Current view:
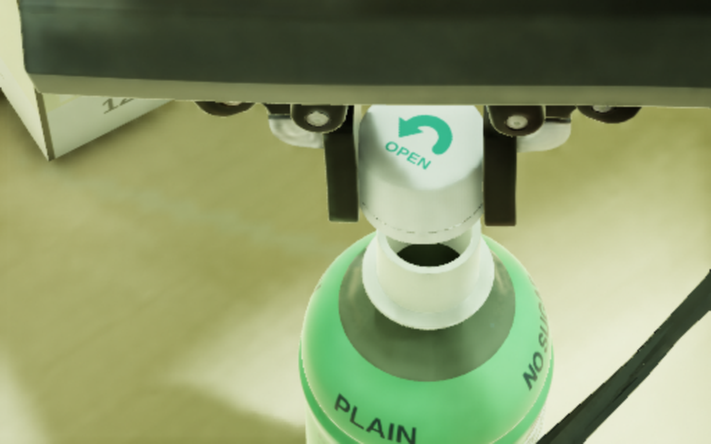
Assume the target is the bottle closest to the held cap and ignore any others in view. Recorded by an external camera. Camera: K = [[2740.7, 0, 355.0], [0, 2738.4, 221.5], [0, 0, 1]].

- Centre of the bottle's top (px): (428, 228)
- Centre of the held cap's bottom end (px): (423, 189)
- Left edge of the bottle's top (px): (375, 227)
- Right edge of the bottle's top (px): (481, 229)
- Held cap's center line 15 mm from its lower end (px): (422, 151)
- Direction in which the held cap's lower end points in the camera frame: [0.04, 0.56, 0.83]
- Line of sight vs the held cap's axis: 35°
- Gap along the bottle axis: 28.2 mm
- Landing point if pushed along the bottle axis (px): (422, 250)
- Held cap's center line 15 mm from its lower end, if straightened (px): (423, 154)
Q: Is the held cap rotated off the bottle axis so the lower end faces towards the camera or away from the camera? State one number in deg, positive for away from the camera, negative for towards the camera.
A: -4
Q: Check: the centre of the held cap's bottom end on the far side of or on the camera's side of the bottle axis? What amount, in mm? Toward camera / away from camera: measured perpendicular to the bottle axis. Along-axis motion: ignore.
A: 6.1 mm to the camera's side
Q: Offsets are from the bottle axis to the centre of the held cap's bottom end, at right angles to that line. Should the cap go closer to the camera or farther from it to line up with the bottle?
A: Farther
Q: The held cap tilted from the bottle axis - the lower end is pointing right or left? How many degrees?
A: 1° right
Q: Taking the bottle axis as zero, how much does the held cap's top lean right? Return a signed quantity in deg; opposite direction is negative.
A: -1
